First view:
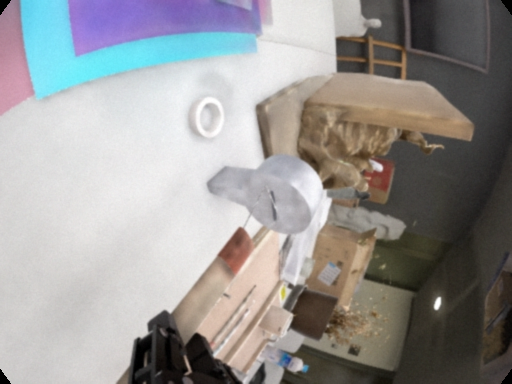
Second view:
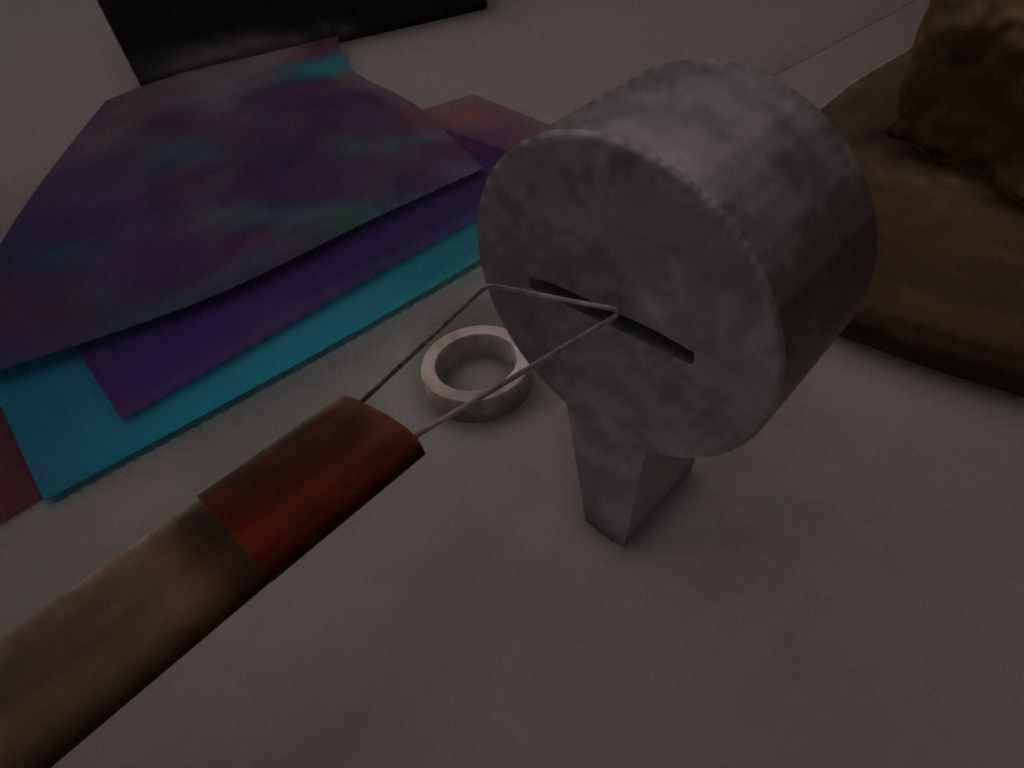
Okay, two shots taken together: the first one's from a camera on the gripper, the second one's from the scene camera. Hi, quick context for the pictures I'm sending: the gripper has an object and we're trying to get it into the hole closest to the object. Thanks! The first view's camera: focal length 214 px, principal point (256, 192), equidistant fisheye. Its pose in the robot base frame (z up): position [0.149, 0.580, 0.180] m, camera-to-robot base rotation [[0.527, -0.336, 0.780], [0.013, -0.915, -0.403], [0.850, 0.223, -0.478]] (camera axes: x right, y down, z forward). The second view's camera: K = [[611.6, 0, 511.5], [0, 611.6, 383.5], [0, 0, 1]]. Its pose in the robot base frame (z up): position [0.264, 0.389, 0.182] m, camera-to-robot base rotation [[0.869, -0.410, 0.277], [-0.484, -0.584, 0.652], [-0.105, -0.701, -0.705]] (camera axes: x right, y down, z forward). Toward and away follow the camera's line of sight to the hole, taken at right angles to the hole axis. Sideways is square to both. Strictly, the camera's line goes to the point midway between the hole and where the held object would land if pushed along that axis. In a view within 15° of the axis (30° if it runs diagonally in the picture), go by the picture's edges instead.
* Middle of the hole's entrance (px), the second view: (604, 315)
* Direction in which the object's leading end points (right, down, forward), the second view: [0.67, -0.57, 0.47]
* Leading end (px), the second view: (550, 294)
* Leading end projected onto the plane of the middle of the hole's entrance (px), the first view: (275, 199)
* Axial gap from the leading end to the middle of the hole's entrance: 4 mm
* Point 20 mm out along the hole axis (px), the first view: (264, 220)
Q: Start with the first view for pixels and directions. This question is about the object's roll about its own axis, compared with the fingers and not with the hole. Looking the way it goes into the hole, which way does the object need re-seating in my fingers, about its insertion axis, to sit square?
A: Counterclockwise
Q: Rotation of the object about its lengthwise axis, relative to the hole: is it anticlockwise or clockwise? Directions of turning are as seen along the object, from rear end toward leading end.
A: Anticlockwise
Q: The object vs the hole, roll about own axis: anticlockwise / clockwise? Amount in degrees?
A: Anticlockwise, 14.3 deg
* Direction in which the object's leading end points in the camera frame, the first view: [0.50, -0.61, 0.62]
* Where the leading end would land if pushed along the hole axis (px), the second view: (561, 286)
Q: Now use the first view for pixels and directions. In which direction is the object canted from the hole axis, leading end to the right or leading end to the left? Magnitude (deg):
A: Left, 0.5 deg
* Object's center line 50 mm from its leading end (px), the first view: (246, 238)
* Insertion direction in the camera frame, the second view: [0.68, -0.57, 0.46]
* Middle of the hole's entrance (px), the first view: (273, 207)
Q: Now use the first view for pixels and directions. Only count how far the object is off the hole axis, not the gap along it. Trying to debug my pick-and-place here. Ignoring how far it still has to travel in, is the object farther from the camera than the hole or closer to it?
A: Closer
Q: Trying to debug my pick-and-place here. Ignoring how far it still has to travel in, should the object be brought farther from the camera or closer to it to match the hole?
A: Farther
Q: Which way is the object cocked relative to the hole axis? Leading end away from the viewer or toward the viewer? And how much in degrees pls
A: Toward, 0.5 deg
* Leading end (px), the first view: (273, 201)
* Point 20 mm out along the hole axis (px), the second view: (545, 364)
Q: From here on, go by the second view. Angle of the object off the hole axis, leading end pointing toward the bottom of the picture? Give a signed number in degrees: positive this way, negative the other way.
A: -0.4
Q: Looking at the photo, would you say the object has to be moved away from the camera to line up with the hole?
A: No
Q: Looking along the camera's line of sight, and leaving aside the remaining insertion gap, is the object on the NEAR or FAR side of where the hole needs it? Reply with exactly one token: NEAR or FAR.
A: FAR
